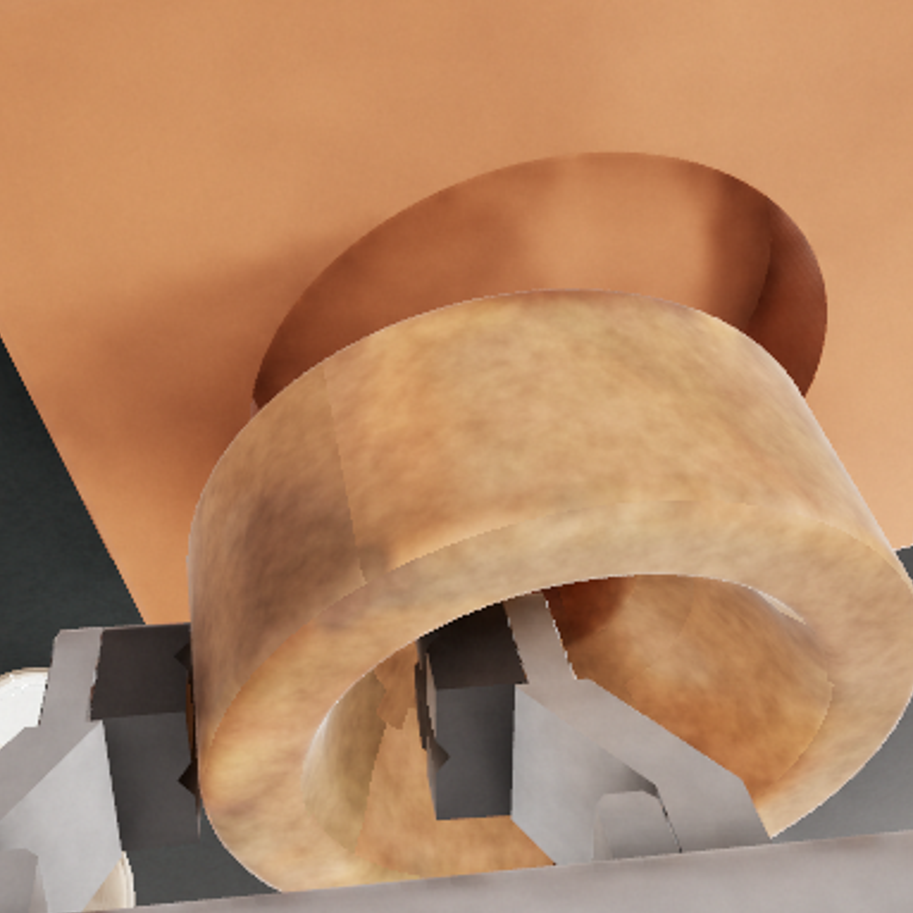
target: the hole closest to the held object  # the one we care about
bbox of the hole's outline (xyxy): [249, 152, 827, 584]
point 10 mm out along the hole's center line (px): [564, 454]
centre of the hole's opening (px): [543, 400]
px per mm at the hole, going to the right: 7.5
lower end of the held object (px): [504, 531]
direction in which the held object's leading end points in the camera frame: [-0.16, -0.65, 0.75]
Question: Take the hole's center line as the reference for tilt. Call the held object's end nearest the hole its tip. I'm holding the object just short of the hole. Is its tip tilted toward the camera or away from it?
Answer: Away from the camera.
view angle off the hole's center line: 48°
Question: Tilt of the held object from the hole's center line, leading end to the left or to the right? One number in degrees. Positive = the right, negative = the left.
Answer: 1
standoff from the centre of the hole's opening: 19 mm
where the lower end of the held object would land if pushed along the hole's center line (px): [468, 420]
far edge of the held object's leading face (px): [567, 692]
